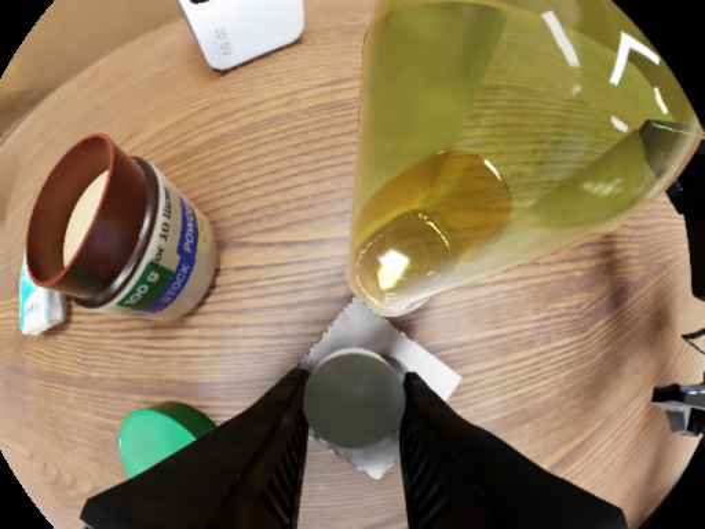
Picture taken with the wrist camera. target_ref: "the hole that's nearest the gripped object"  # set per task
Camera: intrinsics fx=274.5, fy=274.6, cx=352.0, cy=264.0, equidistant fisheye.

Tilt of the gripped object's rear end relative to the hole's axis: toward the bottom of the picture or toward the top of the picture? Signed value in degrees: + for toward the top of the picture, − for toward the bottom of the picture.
0
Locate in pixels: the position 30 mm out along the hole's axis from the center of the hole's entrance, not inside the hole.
[379, 419]
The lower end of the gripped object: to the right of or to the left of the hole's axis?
Left
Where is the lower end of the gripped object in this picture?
[353, 390]
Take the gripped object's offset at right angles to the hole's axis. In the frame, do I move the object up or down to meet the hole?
down
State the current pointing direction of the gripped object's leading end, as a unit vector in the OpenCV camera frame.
[0.00, 0.25, 0.97]
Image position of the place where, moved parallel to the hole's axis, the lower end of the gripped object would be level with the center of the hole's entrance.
[353, 389]
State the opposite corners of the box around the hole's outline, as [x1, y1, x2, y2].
[323, 351, 416, 439]
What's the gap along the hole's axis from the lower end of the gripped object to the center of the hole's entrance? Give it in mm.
Hard to tell when looking along the axis: roughly 0 to 12 mm. A look from the side would settle it.
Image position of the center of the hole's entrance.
[370, 397]
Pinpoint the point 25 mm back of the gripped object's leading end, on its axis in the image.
[354, 407]
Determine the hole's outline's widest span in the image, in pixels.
93 px
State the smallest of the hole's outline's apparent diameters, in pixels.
87 px
